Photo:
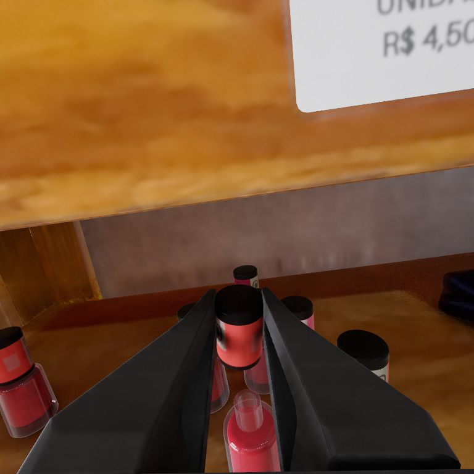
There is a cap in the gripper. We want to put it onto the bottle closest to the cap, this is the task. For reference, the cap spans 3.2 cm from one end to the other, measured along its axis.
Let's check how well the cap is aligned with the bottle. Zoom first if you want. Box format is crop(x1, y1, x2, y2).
crop(150, 240, 380, 470)
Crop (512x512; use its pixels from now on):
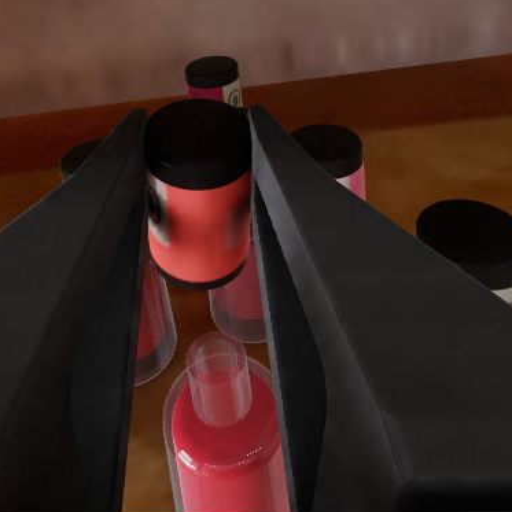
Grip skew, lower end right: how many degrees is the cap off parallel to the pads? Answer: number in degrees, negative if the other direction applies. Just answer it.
-1
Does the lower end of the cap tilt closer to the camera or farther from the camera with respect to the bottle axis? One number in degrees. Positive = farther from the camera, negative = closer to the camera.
10
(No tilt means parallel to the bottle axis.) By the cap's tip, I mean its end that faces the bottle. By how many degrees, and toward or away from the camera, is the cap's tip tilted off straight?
10 degrees, away from the camera.
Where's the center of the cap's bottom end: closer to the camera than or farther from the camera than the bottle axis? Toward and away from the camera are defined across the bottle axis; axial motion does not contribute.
farther
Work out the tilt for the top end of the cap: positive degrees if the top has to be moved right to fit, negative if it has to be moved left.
-6°
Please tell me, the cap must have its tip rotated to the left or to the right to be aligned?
To the right.
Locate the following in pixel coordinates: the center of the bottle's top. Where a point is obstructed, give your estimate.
[215, 356]
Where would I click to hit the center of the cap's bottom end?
[199, 246]
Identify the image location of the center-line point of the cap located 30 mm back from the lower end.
[197, 135]
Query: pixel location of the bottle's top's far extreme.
[212, 331]
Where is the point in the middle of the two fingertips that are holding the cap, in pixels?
[198, 130]
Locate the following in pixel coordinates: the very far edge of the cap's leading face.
[194, 209]
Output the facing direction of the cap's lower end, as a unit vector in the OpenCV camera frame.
[0.01, 0.91, 0.41]
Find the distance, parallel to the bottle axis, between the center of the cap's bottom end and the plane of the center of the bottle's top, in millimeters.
21.9 mm
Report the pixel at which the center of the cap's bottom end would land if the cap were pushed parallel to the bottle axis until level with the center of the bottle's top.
[211, 327]
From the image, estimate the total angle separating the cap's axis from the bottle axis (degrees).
12 degrees
